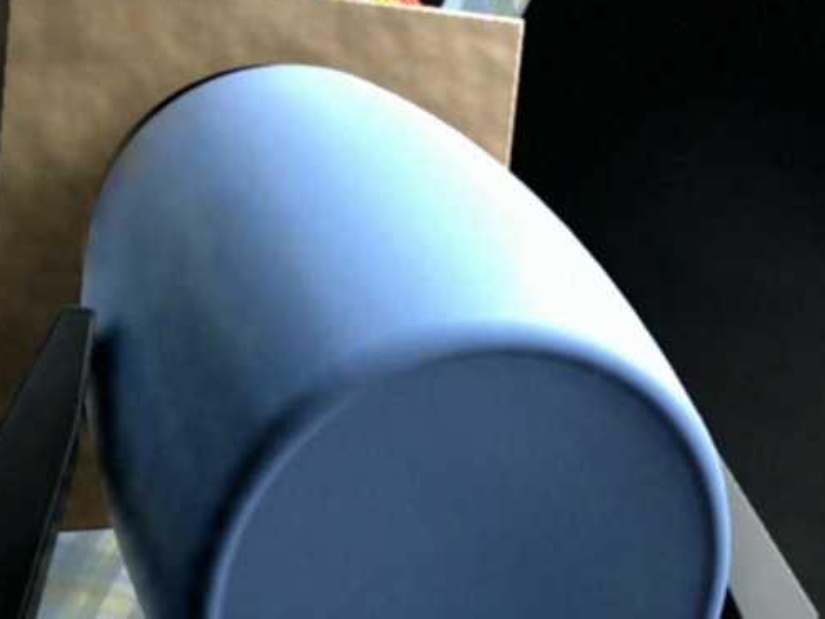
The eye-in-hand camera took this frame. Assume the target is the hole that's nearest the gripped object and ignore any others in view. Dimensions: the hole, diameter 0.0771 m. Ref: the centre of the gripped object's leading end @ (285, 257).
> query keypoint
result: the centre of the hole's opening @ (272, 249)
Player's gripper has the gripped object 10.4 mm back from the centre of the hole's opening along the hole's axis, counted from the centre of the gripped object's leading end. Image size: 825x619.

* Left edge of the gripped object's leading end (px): (86, 265)
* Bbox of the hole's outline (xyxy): [81, 65, 439, 429]
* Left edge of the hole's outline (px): (81, 262)
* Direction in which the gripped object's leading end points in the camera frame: [-0.22, -0.15, 0.96]
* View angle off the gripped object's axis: 19°
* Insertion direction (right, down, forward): [-0.32, -0.08, 0.94]
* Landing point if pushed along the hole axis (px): (272, 247)
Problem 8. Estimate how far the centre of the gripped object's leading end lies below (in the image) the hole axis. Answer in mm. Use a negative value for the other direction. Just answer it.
-0.5
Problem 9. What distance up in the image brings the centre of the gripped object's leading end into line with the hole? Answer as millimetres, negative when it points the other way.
-0.5
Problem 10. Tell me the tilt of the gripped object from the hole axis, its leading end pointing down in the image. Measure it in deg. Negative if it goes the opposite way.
-4
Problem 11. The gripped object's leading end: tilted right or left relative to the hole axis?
Right
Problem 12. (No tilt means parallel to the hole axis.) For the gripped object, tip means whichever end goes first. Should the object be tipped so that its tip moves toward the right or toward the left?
Its tip should move toward the left.
